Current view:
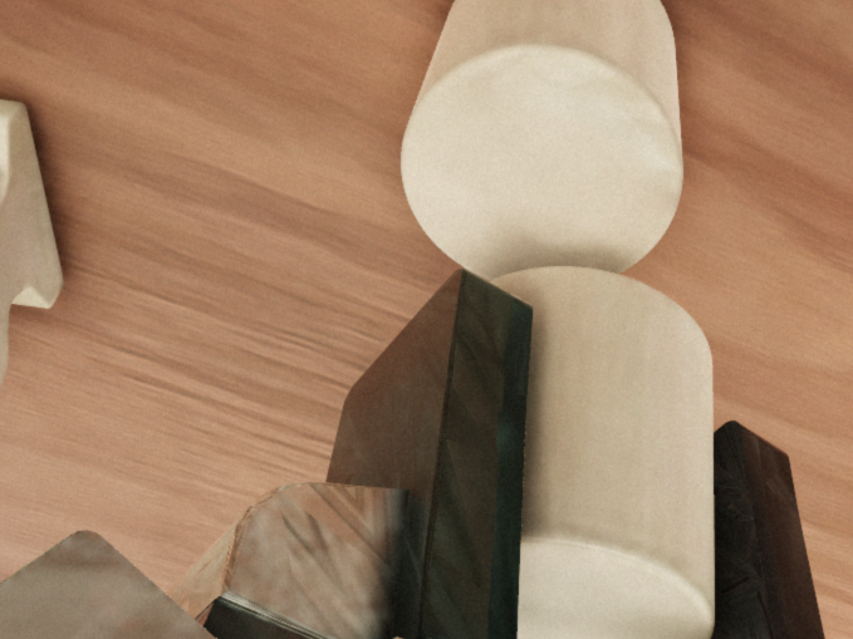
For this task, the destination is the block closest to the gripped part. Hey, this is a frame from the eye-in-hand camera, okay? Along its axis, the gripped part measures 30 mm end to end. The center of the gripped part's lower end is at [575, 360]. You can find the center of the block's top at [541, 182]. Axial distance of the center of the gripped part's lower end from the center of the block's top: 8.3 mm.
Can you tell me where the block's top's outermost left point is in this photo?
[398, 169]

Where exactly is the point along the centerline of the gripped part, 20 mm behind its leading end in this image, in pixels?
[558, 523]

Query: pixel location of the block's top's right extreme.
[682, 194]

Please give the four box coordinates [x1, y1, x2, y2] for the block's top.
[400, 46, 683, 294]

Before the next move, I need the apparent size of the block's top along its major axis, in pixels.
285

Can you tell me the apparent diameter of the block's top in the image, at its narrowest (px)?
245

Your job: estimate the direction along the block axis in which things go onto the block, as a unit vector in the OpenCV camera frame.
[0.04, -0.65, 0.76]

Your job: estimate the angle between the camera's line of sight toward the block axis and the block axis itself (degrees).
31

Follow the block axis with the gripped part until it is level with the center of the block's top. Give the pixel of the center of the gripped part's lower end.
[578, 311]

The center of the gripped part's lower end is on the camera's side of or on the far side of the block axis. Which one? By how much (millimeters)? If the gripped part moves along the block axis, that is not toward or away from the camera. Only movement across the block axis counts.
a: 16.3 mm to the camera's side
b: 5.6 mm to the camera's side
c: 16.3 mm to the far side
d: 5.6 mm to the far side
c

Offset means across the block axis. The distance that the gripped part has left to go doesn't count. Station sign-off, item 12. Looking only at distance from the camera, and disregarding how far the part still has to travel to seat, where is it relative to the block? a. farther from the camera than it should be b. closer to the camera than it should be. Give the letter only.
a

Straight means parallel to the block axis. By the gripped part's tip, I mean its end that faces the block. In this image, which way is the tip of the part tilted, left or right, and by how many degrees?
Right, 2 degrees

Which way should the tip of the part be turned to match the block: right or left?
Left

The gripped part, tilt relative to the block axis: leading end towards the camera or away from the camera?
Towards

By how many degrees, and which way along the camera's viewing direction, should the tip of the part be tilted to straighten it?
8° away from the camera
